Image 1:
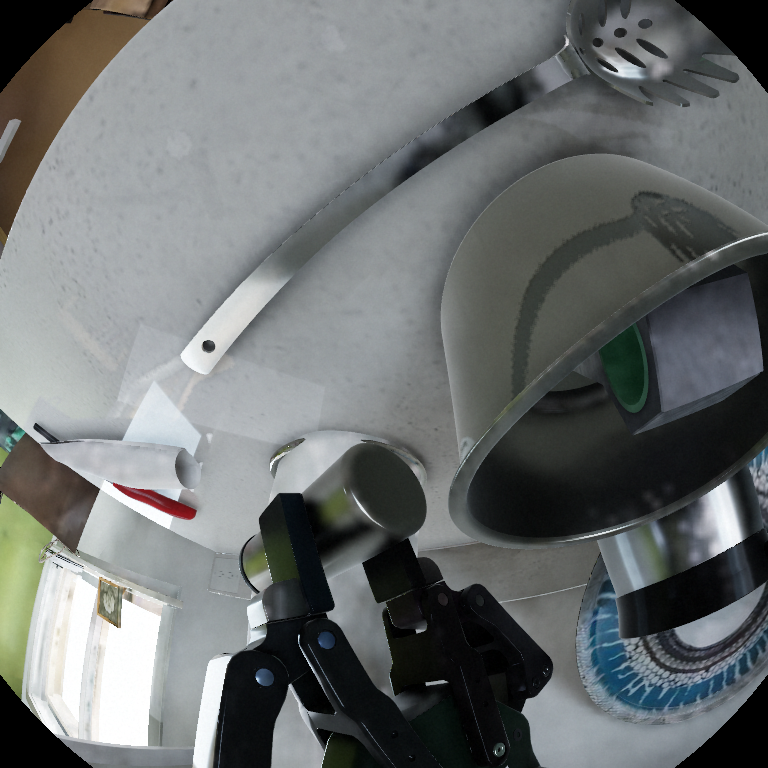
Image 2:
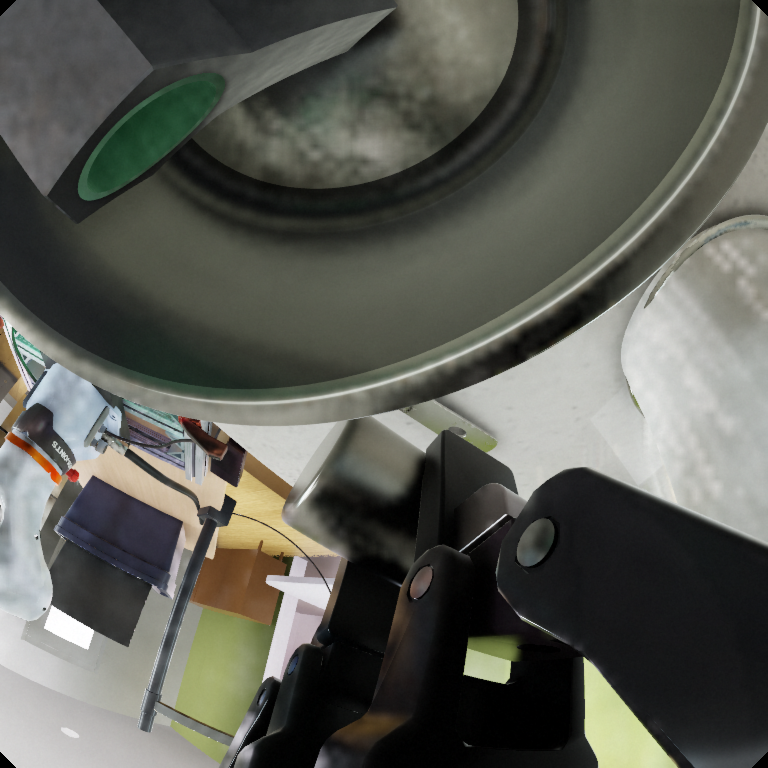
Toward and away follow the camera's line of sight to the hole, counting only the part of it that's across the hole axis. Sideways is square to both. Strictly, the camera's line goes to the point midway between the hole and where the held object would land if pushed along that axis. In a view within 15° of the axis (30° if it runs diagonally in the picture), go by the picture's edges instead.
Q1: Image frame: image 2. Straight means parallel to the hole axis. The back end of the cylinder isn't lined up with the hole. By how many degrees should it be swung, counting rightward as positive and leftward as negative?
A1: -11°
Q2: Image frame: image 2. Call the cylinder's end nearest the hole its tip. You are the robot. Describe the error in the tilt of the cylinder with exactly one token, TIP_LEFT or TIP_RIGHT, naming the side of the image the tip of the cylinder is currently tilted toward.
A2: TIP_LEFT
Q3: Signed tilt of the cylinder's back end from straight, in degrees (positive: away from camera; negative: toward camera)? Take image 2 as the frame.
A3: -27°
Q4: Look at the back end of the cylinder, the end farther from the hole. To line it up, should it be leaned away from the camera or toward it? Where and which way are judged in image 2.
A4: Away
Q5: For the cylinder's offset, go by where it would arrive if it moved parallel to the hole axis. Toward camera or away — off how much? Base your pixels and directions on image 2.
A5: 18.4 mm toward the camera.
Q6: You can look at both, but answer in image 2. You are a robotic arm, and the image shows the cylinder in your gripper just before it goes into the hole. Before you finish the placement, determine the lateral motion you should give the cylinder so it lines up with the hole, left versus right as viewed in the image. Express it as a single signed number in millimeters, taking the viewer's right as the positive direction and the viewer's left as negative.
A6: +21.1 mm
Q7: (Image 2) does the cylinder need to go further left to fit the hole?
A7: no
